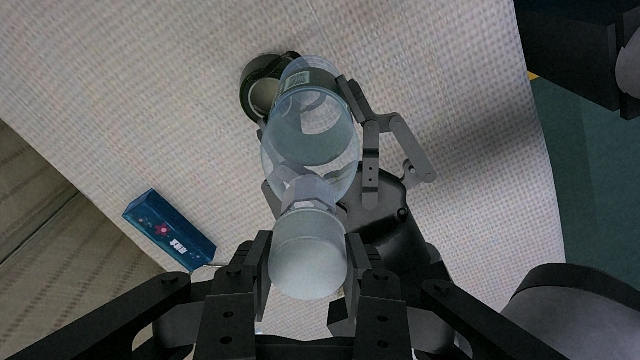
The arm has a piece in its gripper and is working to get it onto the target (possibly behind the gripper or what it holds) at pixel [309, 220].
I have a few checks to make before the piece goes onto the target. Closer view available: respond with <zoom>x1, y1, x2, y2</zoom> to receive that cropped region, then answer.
<zoom>240, 180, 370, 310</zoom>
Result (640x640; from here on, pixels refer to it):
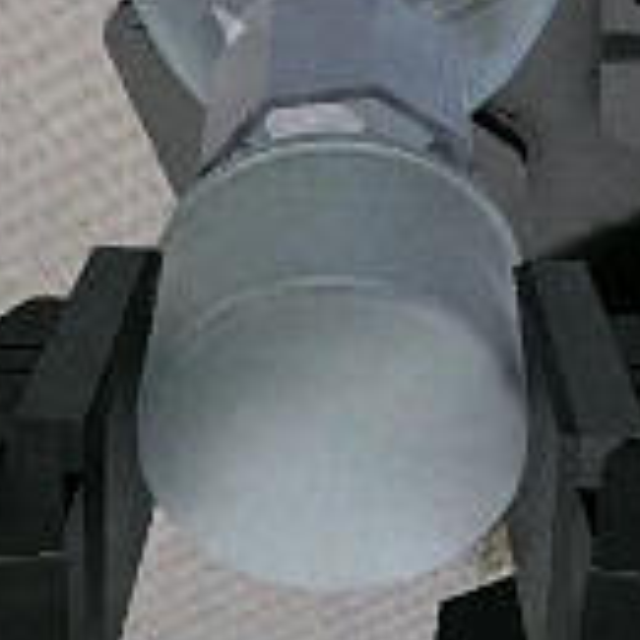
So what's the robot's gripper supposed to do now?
Tilt the piece's back end 6° to the far side, pivoting on its leading end. Shift the piece 4 mm to the near side. Then slide it straight on.
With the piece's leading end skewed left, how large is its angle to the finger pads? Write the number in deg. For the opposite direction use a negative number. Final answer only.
0
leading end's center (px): [338, 289]
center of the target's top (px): [341, 201]
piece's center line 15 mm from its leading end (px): [334, 395]
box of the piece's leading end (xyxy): [152, 129, 522, 434]
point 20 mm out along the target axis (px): [338, 352]
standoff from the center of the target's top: 7 mm
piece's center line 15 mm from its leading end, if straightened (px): [336, 409]
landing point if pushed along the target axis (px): [339, 238]
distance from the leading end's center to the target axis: 4 mm
